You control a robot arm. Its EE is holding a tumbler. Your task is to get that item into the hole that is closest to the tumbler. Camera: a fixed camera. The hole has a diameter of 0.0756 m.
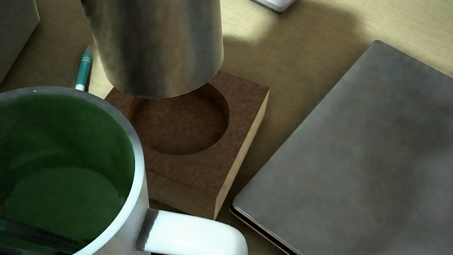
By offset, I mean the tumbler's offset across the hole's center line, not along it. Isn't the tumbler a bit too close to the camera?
Yes
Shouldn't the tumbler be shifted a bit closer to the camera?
No
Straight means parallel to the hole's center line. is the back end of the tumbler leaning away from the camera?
yes
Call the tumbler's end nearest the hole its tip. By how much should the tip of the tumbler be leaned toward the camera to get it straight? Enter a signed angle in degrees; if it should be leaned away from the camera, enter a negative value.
-9°
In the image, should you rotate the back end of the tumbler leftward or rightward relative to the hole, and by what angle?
Rightward, 7°
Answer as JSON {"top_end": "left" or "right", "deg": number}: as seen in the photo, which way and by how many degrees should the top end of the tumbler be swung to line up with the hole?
{"top_end": "right", "deg": 7}
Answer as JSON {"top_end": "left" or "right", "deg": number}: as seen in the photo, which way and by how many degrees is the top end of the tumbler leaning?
{"top_end": "left", "deg": 7}
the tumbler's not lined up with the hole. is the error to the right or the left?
to the left
